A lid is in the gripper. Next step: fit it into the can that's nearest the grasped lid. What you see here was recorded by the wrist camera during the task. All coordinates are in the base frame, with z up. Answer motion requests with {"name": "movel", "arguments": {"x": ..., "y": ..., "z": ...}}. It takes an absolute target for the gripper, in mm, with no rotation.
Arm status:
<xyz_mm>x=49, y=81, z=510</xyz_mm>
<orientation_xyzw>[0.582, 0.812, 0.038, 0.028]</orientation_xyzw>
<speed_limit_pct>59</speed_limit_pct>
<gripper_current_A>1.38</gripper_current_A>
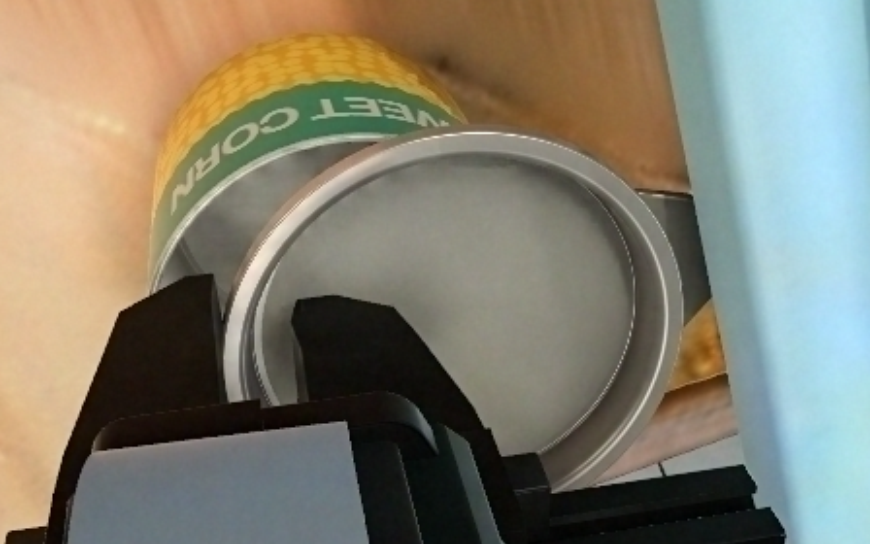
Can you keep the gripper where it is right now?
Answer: {"name": "movel", "arguments": {"x": 49, "y": 81, "z": 510}}
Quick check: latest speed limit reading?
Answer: 59%
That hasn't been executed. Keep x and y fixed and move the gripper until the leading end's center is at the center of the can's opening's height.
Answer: {"name": "movel", "arguments": {"x": 49, "y": 81, "z": 502}}
